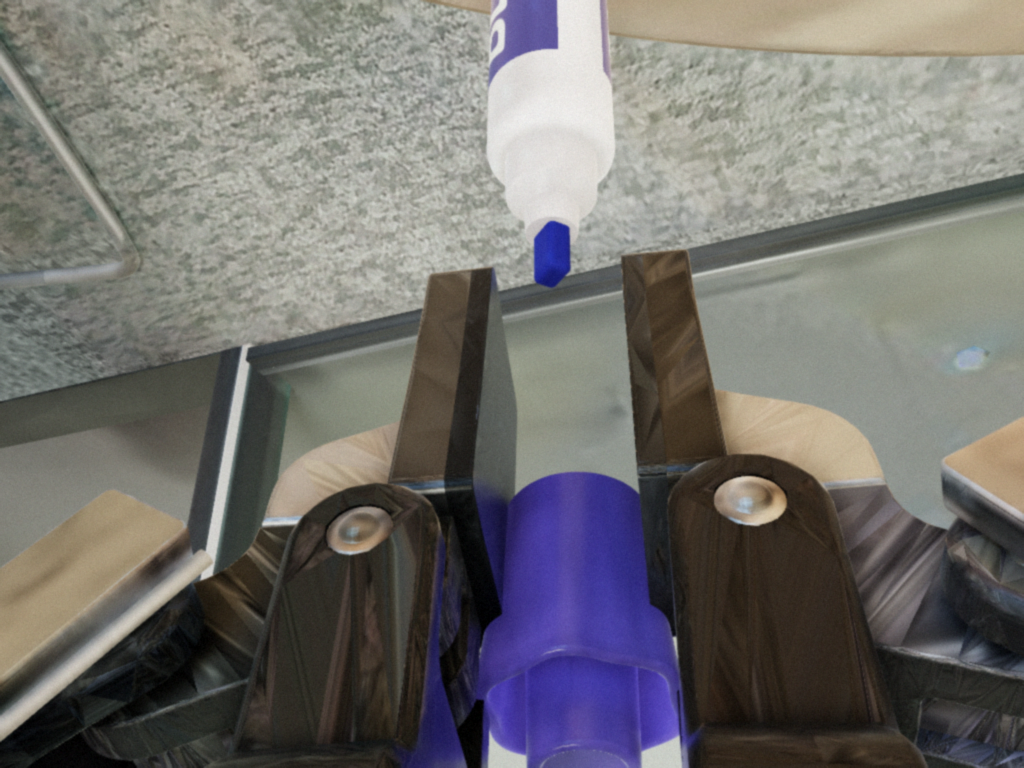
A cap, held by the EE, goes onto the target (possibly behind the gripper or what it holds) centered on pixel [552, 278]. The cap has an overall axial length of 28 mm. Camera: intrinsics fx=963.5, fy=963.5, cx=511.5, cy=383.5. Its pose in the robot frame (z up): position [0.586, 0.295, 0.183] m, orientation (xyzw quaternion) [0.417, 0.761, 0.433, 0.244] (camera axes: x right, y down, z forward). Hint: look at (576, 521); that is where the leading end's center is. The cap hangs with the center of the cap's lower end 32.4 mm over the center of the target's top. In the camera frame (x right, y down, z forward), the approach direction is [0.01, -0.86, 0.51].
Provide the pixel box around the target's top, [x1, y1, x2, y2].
[530, 264, 573, 291]
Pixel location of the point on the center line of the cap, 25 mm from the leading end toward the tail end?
(583, 737)
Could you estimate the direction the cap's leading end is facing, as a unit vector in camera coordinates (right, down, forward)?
[0.03, -0.65, 0.76]
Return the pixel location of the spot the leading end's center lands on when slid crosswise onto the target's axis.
(555, 521)
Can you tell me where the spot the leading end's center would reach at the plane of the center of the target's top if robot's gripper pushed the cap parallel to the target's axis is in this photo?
(570, 278)
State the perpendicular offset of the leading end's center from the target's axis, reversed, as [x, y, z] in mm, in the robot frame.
[1.2, -1.9, 0.0]
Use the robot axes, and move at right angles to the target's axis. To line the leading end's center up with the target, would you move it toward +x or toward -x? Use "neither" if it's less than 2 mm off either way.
neither
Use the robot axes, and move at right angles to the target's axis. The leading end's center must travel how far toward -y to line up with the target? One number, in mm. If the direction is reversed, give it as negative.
+1.9
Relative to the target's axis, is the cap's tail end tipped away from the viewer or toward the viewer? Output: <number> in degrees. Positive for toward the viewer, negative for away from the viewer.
+19.3
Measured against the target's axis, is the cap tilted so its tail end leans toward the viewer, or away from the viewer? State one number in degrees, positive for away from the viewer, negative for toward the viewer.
-19.3
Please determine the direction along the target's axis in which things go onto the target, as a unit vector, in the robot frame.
[0.00, 0.00, -1.00]
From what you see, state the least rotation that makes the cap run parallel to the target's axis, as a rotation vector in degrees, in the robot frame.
[-11, 16, 0]
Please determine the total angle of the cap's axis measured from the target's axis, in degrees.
19.3°
